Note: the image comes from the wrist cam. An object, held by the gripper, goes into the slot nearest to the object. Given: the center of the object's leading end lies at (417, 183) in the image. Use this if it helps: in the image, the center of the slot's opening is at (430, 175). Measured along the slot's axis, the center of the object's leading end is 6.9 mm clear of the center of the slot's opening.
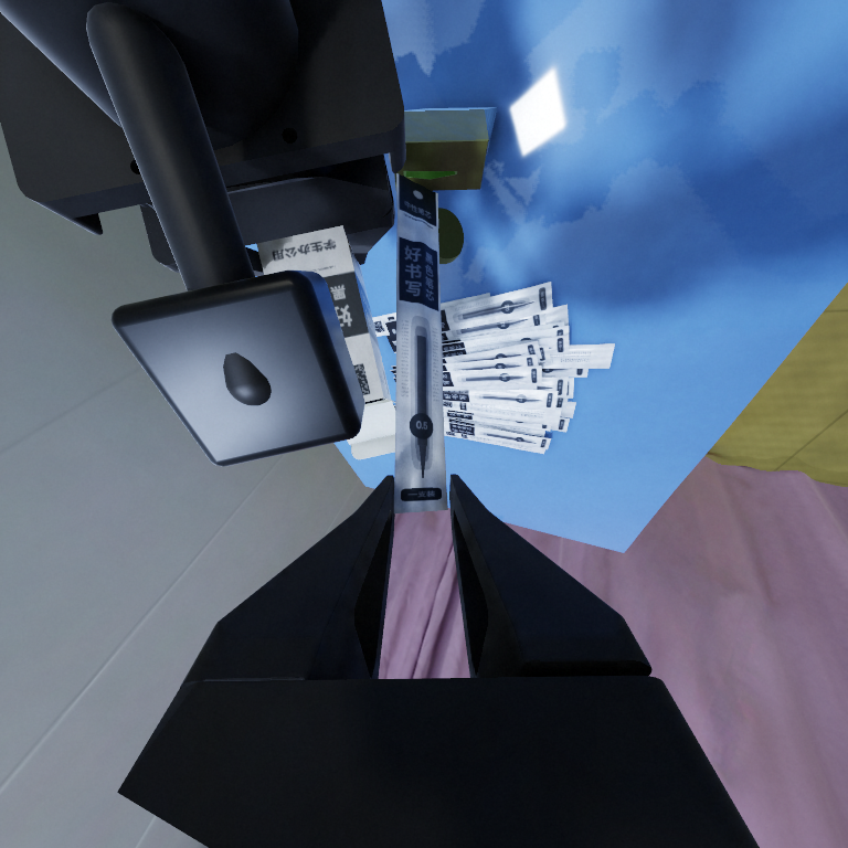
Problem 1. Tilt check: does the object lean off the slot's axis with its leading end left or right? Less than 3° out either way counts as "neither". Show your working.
Leading end at (417, 183)
50 mm back along its center line: (418, 259)
If it were straight, that would be at (419, 250)
The difference has a component of 1.0 px left
At about 1.93 px/mm, that's 1.0 / 1.93 = 0.5 mm
Its back end leans asin(0.5 / 50) = 1° that way, so its leading end points right
Final answer: neither

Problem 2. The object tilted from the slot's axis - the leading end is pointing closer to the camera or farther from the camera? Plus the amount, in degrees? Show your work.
If it were straight, the object would be seen about 31° from end-on
It's seen about 36° from end-on
Its back end leans 36 - 31 = 5° farther from the camera, so its leading end points closer to the camera
Final answer: 5° closer

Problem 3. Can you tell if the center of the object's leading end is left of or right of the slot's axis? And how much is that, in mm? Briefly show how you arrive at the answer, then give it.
Leading end at (417, 183), slot at (430, 175)
Gap along the axis ≈ 6.9 mm
Pushed straight in, it lands at (417, 175)
Its miss has a component of 12.7 px left
Scale that way ≈ 1.75 px/mm
Offset = 12.7 / 1.75 = 7.3 mm
Final answer: 7.3 mm left

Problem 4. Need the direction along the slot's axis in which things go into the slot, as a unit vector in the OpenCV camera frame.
[-0.02, -0.95, 0.31]

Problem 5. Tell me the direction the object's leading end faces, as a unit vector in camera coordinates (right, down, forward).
[-0.01, -0.98, 0.21]

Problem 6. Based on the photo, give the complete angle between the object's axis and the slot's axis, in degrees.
6
